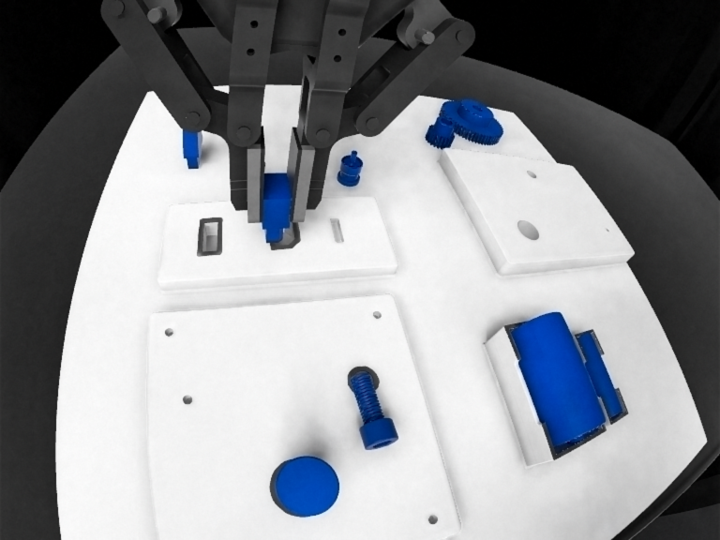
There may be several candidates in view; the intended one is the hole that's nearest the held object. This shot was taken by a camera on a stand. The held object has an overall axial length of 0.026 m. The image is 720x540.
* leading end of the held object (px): (272, 231)
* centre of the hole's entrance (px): (283, 230)
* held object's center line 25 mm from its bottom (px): (275, 187)
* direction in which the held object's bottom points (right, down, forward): [-0.20, 0.69, 0.70]
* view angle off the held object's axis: 49.5°
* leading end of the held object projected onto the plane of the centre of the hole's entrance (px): (272, 238)

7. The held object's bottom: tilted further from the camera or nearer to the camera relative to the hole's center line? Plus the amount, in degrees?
nearer, 8.1°

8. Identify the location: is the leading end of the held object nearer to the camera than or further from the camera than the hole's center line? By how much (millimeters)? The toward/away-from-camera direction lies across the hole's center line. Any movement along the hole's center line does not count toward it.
nearer, 5.0 mm
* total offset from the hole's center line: 7.3 mm
